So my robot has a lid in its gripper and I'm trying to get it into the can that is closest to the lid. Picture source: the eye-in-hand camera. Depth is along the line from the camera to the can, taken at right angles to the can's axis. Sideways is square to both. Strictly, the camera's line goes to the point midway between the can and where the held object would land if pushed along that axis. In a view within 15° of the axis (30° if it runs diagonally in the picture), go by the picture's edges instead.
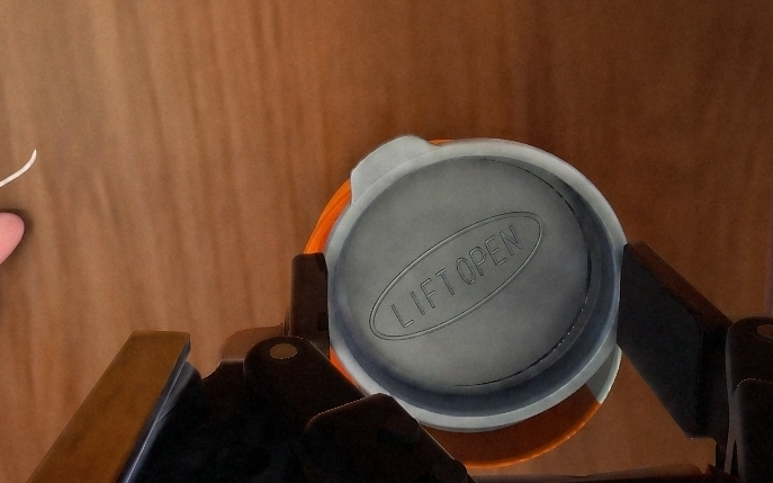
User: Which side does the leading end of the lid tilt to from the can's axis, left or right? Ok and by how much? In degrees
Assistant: right, 1°
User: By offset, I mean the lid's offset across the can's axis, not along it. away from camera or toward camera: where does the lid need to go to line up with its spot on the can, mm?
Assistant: away from camera, 21 mm
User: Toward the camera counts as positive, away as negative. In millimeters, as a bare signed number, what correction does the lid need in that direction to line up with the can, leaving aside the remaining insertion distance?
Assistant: -21
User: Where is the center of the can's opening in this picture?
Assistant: [487, 349]
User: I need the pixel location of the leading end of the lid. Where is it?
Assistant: [466, 273]
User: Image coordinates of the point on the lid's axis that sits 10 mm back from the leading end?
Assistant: [475, 294]
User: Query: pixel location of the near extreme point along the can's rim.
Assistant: [432, 237]
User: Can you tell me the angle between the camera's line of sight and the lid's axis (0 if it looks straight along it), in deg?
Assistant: 27°
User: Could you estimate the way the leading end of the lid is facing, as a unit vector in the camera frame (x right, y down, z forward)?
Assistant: [-0.02, -0.23, 0.97]
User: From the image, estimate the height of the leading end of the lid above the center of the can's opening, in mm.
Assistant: 2 mm
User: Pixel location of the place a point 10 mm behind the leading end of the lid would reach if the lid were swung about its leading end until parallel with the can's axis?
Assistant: [476, 294]
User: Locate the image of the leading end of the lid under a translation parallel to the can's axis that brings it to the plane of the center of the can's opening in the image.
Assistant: [464, 270]
